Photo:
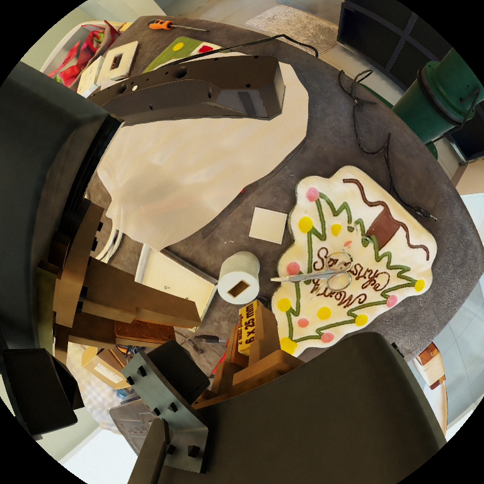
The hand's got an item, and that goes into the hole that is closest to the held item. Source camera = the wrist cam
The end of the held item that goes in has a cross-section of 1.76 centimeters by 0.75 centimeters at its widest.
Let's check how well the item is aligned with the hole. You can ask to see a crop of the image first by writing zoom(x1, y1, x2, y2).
zoom(200, 230, 310, 340)
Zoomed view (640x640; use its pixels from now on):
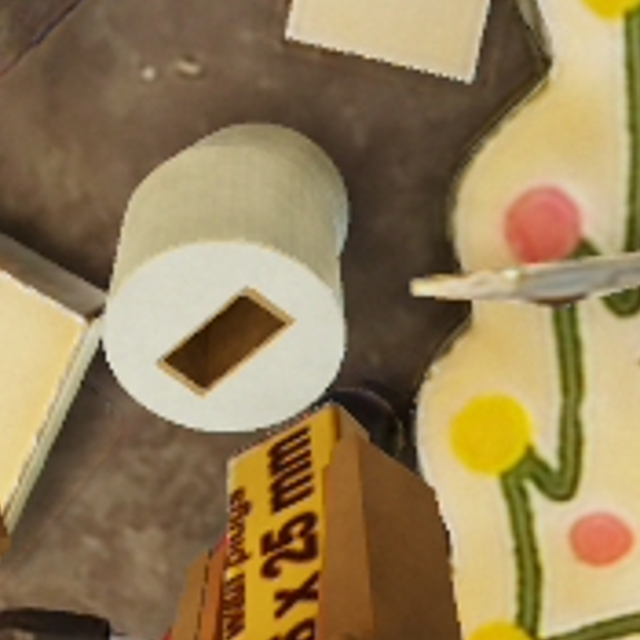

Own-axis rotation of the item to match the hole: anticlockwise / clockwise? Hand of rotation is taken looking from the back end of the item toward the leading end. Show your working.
Across its leading end, its midline runs from (243, 469) to (352, 411)
Matched to the hole, that would run from (250, 474) to (345, 405)
So it's rolled about 9° clockwise
=> anticlockwise

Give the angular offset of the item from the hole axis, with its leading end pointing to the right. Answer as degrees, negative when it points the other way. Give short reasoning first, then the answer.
Leading end at (296, 441)
30 mm back along its center line: (300, 616)
If it were straight, that would be at (301, 615)
The difference has a component of 1.5 px to the left
At about 8.96 px/mm, that's 1.5 / 8.96 = 0.2 mm
Its back end leans asin(0.2 / 30) = 0° that way
=> 0

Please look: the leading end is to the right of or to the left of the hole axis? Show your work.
Leading end at (296, 441), hole at (223, 342)
Gap along the axis ≈ 32.7 mm
Pushed straight in, it lands at (292, 300)
Its miss has a component of 68.5 px to the right
Scale that way ≈ 6.37 px/mm
Offset = 68.5 / 6.37 = 10.8 mm
=> right

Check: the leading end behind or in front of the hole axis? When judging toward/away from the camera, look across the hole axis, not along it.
in front

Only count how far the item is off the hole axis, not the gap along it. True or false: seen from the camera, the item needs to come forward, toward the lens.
False

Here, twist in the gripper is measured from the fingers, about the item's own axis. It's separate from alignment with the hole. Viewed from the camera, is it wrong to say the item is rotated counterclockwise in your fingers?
Yes

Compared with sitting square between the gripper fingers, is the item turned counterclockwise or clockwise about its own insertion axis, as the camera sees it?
Clockwise
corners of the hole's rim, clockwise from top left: (162, 360), (244, 291), (286, 323), (203, 391)
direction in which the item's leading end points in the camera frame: [0.02, -0.40, 0.91]
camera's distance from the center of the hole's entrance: 18.4 cm
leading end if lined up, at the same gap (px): (215, 485)
